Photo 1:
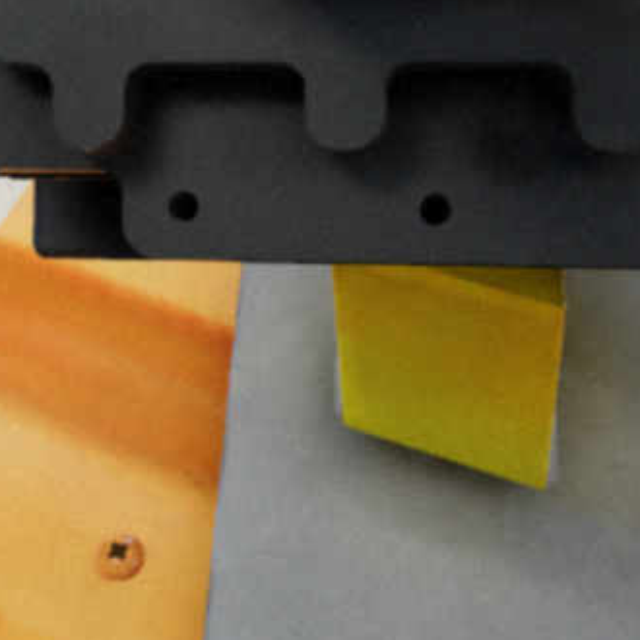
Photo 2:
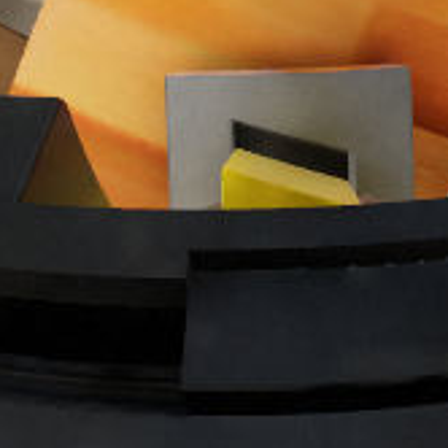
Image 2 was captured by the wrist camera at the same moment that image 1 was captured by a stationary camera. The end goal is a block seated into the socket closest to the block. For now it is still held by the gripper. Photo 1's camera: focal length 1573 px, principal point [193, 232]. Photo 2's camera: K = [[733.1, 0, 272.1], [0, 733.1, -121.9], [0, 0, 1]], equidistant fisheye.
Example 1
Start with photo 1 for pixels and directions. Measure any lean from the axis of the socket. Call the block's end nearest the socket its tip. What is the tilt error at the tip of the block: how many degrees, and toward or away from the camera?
3° toward the camera
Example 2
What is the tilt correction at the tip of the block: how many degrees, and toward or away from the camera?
3° away from the camera
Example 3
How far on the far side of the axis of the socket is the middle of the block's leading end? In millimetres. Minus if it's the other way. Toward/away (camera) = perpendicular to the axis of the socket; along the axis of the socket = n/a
-5.3
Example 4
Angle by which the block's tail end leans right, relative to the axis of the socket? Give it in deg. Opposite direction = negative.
-1
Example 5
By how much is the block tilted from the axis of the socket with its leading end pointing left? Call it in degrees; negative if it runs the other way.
-1
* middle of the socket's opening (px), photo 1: [444, 320]
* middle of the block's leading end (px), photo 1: [443, 341]
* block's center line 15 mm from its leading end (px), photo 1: [443, 276]
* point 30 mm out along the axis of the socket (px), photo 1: [449, 193]
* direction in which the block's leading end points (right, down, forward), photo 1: [0.11, 0.64, 0.76]
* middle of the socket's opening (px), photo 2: [294, 218]
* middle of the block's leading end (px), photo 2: [294, 241]
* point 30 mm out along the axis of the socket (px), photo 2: [298, 252]
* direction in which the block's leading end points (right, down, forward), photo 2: [0.02, 0.27, 0.96]
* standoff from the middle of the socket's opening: 2.5 mm
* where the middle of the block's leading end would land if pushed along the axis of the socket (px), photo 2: [294, 238]
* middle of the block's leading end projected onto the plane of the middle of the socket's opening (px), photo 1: [442, 351]
